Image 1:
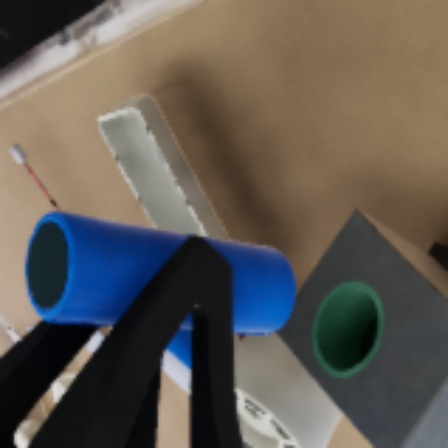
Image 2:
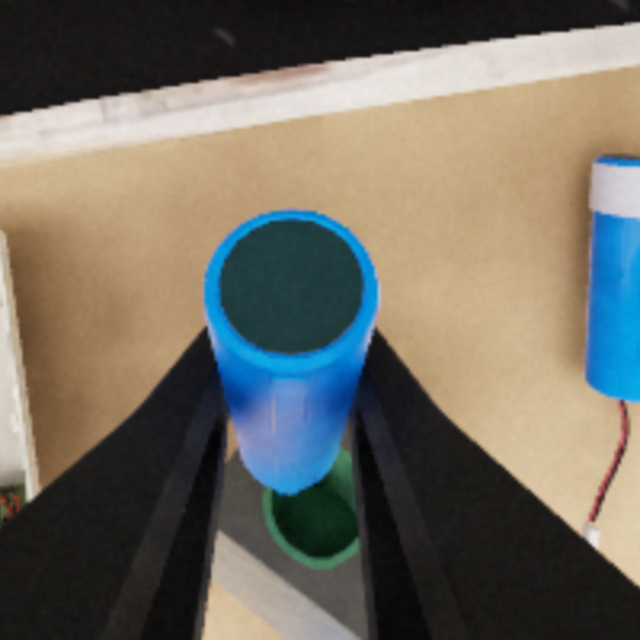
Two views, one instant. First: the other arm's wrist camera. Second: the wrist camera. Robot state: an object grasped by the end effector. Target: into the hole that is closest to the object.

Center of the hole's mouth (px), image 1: [346, 329]
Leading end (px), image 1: [269, 291]
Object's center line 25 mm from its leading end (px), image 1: [203, 284]
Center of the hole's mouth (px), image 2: [319, 500]
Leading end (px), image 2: [289, 435]
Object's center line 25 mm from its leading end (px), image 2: [289, 401]
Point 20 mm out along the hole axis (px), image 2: [323, 461]
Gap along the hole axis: 27 mm
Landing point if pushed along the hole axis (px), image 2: [288, 490]
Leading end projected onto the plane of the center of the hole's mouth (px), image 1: [329, 319]
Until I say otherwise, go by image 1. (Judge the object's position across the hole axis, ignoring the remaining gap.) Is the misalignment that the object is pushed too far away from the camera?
Yes
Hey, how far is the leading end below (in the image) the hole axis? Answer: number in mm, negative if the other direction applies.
0
